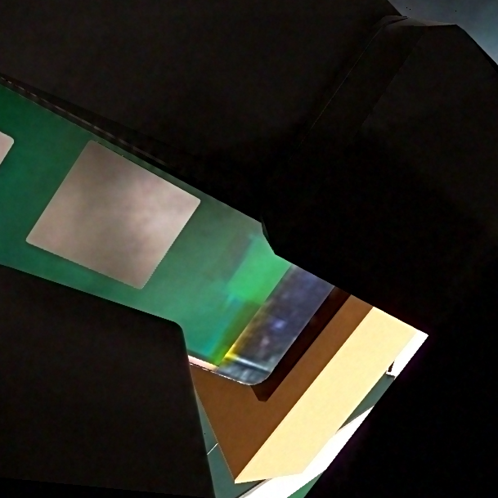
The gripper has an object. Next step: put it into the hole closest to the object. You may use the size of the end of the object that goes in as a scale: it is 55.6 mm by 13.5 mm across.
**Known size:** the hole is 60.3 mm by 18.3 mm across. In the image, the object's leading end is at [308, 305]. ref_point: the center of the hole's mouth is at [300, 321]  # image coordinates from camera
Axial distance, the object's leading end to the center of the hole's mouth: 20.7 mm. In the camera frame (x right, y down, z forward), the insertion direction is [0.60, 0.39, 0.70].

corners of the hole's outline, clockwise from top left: [337, 241], [369, 271], [262, 407], [239, 366]
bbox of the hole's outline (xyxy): [239, 241, 369, 407]
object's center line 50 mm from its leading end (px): [158, 229]
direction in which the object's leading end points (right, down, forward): [0.76, 0.50, 0.42]
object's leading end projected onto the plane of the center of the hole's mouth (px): [344, 317]
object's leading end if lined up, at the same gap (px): [262, 311]
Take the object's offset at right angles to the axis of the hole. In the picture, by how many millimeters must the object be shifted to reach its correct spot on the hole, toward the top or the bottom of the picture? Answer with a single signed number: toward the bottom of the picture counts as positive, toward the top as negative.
+6 mm
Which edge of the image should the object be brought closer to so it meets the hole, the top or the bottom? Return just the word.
bottom
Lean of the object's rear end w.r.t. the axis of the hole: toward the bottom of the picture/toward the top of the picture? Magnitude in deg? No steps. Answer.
up, 7.5°
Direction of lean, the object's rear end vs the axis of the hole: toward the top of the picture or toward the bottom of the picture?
up
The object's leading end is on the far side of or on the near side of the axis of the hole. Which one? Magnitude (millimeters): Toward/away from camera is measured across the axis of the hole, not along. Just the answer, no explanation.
near side, 18 mm
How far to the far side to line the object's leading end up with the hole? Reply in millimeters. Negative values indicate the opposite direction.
18
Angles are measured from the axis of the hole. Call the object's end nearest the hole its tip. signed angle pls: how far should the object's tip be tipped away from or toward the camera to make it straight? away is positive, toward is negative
+17.9°
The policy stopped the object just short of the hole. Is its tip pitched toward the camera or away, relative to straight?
Its tip is pitched toward the camera.
